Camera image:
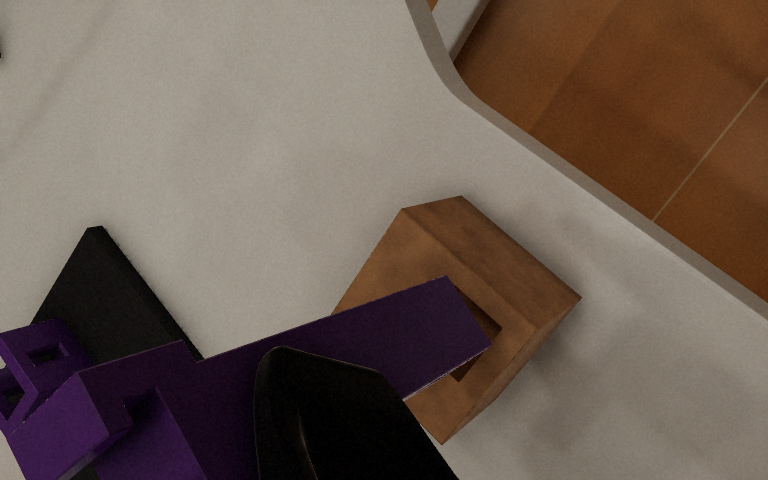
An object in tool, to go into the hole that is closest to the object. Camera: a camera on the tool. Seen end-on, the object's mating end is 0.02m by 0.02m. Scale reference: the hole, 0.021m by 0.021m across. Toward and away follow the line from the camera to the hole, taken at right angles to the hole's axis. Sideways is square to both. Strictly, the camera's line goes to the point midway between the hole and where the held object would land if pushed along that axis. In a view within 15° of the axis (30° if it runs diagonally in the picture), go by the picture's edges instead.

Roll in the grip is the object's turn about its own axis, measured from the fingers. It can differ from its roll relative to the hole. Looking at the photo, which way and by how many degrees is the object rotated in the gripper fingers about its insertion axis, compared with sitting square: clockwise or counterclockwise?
clockwise, 13.8°
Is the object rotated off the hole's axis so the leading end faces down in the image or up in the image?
down
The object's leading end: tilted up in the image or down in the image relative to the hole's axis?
down
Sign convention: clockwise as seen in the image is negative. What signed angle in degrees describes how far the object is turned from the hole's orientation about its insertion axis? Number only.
-15.9
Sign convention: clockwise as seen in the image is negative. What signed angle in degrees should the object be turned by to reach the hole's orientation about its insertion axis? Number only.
15.9
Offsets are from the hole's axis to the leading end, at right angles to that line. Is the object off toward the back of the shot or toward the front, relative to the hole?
Toward the front
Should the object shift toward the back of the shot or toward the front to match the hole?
Toward the back
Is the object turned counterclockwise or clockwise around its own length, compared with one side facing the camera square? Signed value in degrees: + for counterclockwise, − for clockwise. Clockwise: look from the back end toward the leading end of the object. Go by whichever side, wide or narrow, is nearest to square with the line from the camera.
7.7
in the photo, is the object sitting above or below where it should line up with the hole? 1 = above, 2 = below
1
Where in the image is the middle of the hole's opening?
(451, 329)
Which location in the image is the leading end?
(442, 328)
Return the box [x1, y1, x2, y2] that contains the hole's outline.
[403, 275, 503, 383]
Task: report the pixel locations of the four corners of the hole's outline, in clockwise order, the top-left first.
(443, 275), (503, 328), (458, 383), (403, 330)
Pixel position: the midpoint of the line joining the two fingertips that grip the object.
(269, 427)
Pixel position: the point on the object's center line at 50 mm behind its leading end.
(326, 384)
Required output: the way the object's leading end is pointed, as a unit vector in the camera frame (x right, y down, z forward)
[0.51, -0.11, 0.85]
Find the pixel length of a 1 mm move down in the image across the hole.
3.8
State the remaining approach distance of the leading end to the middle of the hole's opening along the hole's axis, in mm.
16.8 mm
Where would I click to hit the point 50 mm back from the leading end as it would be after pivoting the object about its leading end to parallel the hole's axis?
(328, 391)
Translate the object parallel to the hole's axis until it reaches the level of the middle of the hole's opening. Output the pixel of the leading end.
(470, 313)
